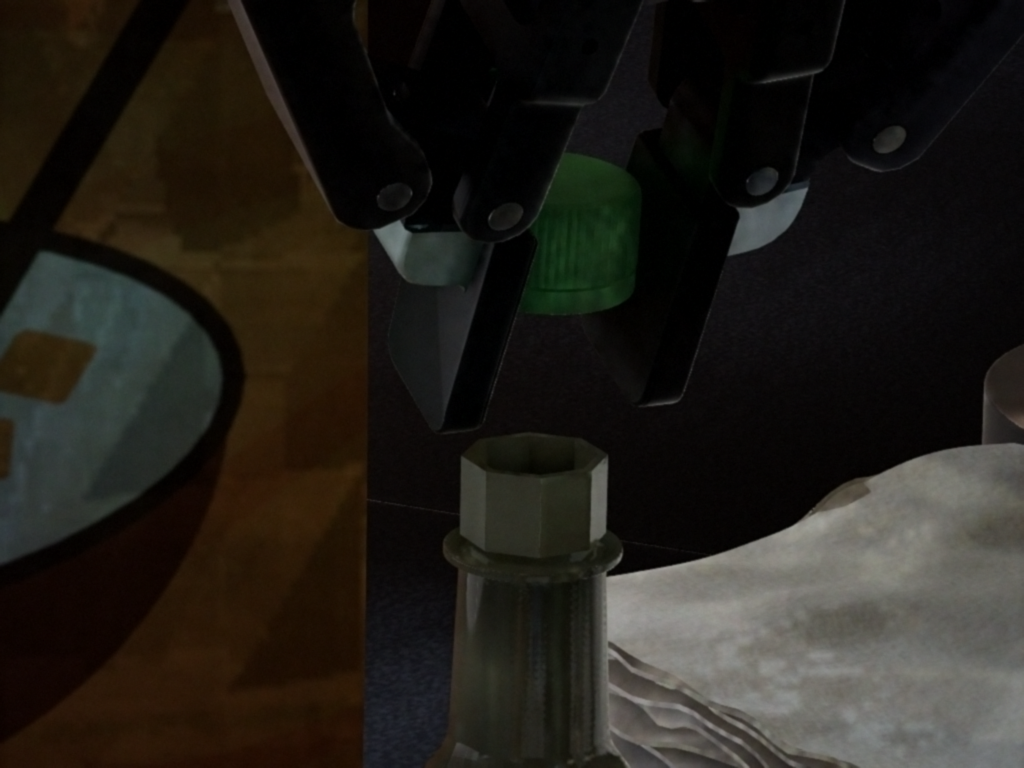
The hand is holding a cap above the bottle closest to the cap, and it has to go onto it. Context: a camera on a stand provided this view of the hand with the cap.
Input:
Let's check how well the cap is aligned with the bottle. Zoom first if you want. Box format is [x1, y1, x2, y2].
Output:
[300, 10, 830, 540]
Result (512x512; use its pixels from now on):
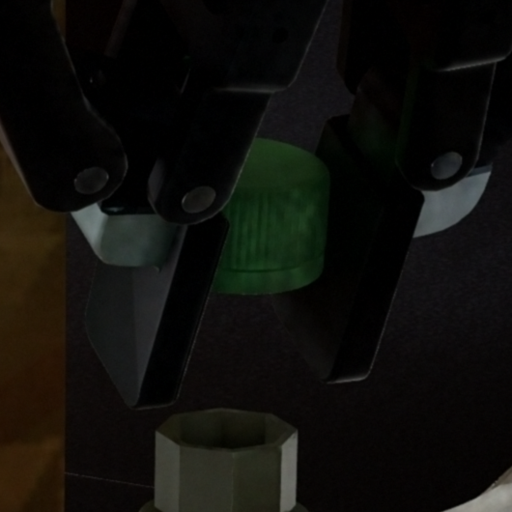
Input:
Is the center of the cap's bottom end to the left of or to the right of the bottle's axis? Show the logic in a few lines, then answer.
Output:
Leading end at (235, 262), bottle at (226, 429)
Gap along the axis ≈ 25.8 mm
Pushed straight on, it lands at (231, 428)
Its miss has a component of 4.8 px right
Scale that way ≈ 6.67 px/mm
Offset = 4.8 / 6.67 = 0.7 mm
Answer: right
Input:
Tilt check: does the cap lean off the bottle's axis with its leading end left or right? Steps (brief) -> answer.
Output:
Leading end at (235, 262)
10 mm back along its center line: (239, 198)
If it were straight, that would be at (236, 197)
The difference has a component of 3.1 px right
At about 6.81 px/mm, that's 3.1 / 6.81 = 0.5 mm
Its upper end leans asin(0.5 / 10) = 3° that way, so its leading end points left
Answer: left
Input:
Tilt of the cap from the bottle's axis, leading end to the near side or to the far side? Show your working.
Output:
Leading end at (235, 262)
10 mm back along its center line: (239, 198)
If it were straight, that would be at (236, 197)
The difference has a component of 1.5 px to the near side
At about 1.7 px/mm, that's 1.5 / 1.7 = 0.9 mm
Its upper end leans asin(0.9 / 10) = 5° that way, so its leading end points to the far side
Answer: far side
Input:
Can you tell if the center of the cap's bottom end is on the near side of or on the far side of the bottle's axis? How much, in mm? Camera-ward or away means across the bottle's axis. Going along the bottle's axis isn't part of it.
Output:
far side, 0.6 mm
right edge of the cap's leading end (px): (323, 268)
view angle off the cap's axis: 69°
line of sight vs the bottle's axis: 72°
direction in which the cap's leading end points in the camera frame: [-0.06, 0.92, 0.38]
